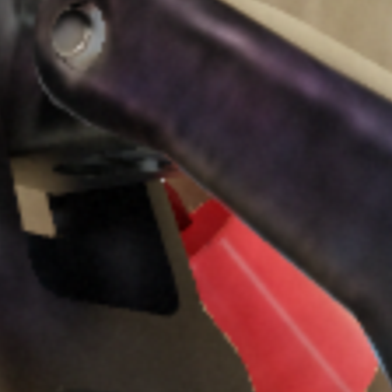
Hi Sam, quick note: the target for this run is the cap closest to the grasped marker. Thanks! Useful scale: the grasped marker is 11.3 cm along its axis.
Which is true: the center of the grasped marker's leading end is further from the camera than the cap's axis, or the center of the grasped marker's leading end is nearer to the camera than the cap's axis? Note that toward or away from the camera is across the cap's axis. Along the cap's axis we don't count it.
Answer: further
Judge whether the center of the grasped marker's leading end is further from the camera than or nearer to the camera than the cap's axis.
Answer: further
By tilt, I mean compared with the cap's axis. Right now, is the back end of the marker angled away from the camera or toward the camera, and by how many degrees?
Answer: Toward the camera, 8.9 degrees
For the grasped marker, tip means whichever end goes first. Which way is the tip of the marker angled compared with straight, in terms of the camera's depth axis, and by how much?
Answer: Away from the camera, 8.9°
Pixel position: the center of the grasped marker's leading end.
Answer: (184, 224)
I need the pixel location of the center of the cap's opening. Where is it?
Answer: (192, 235)
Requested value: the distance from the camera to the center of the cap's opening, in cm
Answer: 16.1 cm
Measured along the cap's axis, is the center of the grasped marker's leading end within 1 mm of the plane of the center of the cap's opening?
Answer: yes
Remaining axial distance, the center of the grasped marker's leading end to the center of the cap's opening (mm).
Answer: 1 mm
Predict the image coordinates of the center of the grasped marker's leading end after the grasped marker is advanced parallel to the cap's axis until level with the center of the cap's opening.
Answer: (189, 230)
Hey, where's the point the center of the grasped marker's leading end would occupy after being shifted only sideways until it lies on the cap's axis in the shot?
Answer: (187, 229)
